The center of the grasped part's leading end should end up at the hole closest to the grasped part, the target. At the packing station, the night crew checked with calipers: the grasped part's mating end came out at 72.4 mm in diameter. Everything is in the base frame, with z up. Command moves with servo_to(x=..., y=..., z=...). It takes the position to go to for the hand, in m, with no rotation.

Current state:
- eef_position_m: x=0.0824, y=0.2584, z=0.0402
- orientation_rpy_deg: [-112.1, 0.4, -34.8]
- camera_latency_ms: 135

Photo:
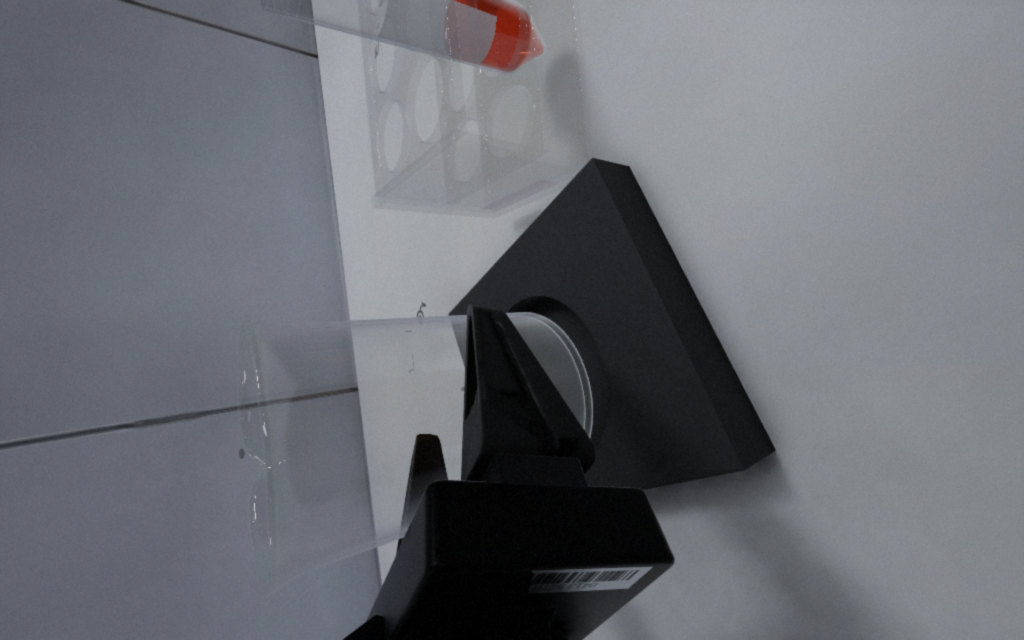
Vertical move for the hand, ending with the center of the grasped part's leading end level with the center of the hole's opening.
servo_to(x=0.0824, y=0.2584, z=0.0320)
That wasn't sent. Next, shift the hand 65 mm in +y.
servo_to(x=0.0824, y=0.3234, z=0.0402)
